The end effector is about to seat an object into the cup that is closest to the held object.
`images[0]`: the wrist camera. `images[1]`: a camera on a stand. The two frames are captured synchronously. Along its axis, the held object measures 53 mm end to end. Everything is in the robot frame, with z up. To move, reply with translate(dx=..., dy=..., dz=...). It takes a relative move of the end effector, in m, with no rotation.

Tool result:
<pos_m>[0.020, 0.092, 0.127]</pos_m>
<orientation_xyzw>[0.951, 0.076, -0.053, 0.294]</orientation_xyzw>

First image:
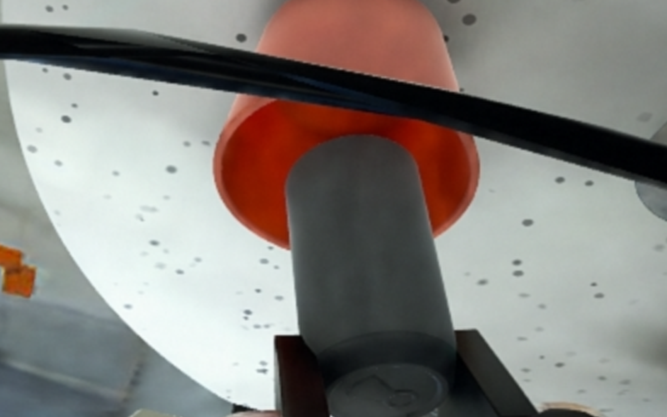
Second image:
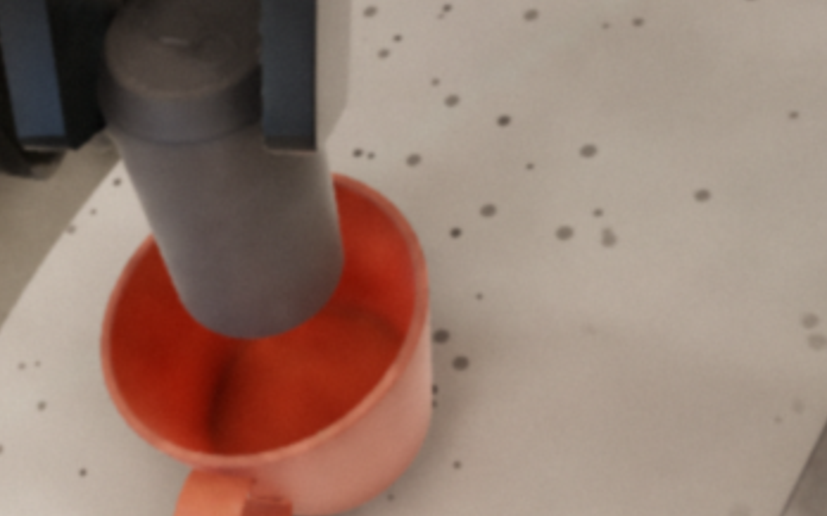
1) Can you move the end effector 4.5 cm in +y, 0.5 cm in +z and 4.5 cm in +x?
translate(dx=0.045, dy=0.045, dz=0.005)
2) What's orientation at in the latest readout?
[0.951, 0.076, -0.053, 0.294]
